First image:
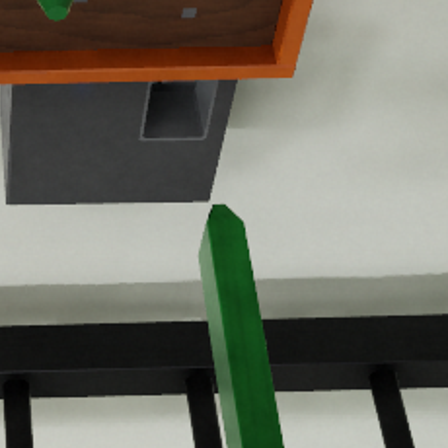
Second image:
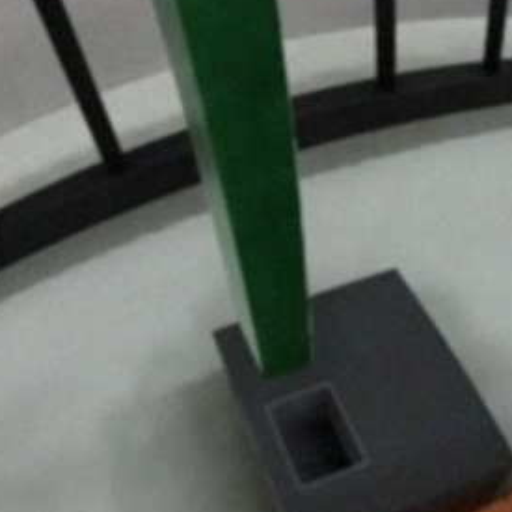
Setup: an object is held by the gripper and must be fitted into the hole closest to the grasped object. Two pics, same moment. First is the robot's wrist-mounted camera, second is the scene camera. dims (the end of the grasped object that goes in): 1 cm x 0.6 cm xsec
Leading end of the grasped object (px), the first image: (216, 213)
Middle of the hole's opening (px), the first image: (178, 110)
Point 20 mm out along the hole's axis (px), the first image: (193, 204)
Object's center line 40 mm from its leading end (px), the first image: (253, 437)
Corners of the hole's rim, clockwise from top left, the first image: (151, 82), (215, 81), (203, 137), (142, 138)
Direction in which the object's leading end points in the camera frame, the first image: [0.00, -0.77, 0.64]
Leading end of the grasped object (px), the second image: (277, 361)
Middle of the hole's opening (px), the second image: (315, 433)
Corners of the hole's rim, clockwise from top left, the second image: (268, 407), (328, 385), (365, 461), (301, 486)
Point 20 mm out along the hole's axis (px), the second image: (310, 363)
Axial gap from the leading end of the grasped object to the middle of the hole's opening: 20.9 mm
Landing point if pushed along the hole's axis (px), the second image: (290, 434)
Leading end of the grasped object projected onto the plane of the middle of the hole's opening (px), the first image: (198, 115)

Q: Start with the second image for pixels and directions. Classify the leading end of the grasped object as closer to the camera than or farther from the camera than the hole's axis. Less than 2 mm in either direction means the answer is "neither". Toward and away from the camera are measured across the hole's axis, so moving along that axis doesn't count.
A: neither

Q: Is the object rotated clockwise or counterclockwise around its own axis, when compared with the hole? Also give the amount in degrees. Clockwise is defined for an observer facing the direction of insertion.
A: 0°

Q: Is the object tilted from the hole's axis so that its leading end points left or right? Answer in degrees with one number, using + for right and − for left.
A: 0

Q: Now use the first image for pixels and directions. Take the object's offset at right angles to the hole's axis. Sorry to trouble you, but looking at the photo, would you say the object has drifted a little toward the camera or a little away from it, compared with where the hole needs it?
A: away

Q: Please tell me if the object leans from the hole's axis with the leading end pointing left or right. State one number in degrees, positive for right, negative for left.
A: 1

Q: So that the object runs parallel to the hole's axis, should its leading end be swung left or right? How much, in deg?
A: Left, 1°
